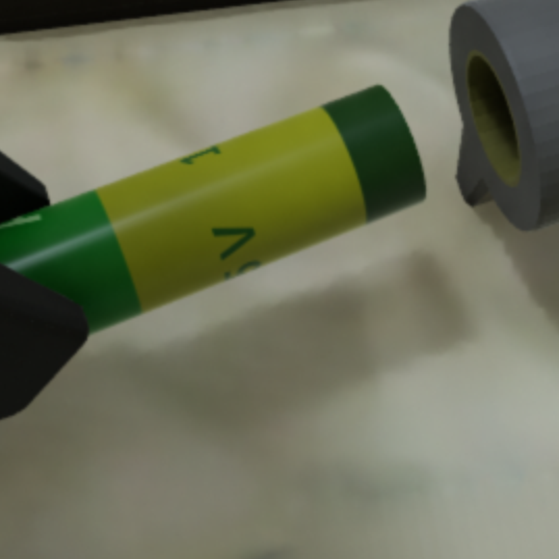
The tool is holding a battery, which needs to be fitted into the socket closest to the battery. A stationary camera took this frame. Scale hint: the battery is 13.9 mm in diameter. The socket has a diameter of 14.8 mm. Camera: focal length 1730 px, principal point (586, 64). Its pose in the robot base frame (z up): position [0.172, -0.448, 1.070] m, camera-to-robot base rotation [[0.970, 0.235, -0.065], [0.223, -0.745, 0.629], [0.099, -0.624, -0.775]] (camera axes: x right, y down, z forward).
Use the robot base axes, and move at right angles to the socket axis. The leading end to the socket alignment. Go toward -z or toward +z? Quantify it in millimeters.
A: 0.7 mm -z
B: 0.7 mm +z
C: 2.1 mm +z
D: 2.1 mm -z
D
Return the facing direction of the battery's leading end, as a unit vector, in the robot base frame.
[0.75, 0.66, 0.04]
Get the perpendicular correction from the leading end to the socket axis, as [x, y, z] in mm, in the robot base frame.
[-0.6, 0.8, -2.1]
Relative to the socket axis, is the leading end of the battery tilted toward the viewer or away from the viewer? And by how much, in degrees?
0°
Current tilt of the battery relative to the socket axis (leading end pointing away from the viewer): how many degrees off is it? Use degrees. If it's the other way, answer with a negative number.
0
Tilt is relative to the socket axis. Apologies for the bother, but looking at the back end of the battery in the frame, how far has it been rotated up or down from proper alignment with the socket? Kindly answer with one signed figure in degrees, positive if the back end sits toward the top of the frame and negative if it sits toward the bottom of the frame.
-4°
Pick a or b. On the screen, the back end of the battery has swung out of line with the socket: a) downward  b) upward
a
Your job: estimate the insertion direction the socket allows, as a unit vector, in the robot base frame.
[0.79, 0.61, 0.00]
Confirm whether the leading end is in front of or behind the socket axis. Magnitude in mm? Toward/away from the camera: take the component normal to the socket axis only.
in front, 2.3 mm
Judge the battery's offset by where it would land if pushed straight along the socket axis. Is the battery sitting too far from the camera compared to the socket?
No
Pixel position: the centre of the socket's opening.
(492, 118)
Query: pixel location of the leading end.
(402, 142)
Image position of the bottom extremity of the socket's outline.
(511, 182)
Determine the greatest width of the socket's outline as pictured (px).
132 px
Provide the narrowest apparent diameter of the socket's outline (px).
36 px
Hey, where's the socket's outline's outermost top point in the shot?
(473, 55)
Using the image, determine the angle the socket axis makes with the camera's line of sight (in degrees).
74°
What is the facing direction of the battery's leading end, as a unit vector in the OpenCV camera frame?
[0.88, -0.34, 0.34]
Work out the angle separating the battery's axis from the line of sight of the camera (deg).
77°
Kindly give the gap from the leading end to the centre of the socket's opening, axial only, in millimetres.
11.3 mm
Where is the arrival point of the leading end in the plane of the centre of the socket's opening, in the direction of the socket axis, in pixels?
(497, 114)
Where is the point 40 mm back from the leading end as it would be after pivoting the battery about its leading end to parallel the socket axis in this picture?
(34, 252)
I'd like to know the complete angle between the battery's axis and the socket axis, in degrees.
4°
